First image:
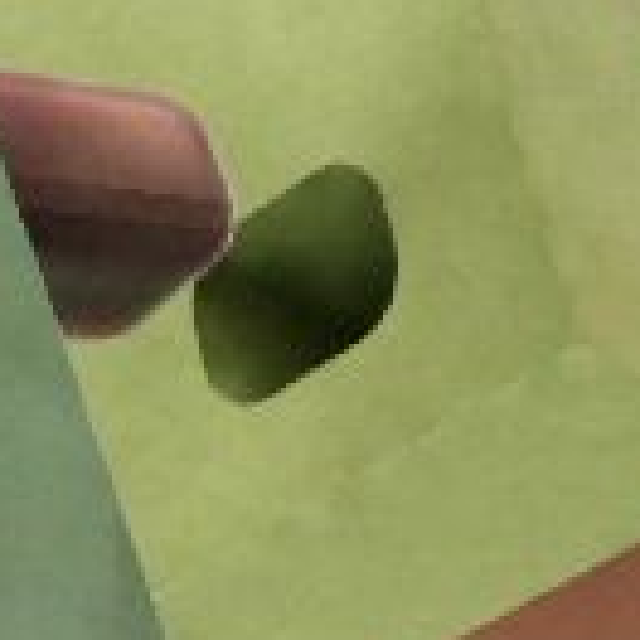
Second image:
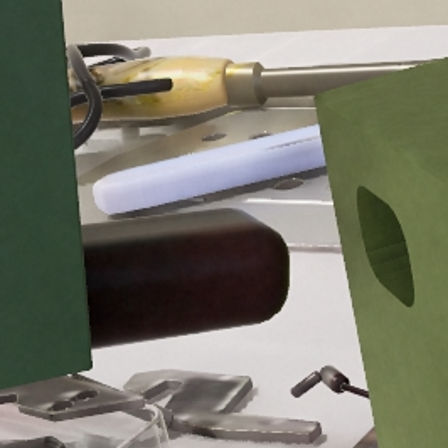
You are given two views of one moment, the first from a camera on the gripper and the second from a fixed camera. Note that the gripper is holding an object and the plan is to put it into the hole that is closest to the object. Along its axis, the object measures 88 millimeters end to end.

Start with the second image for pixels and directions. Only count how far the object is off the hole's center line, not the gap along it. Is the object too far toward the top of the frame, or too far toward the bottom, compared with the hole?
Too far toward the top

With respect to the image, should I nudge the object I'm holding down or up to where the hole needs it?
down

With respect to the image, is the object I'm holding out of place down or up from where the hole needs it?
up

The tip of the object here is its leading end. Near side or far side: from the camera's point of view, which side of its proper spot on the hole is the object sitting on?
Far side

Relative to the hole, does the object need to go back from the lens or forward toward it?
Forward toward the lens, 0.7 mm.

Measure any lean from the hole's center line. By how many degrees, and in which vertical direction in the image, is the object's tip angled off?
8° down

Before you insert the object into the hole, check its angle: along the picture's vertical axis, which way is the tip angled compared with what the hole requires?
Down

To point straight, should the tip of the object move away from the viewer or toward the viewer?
toward

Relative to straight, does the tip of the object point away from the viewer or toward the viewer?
away
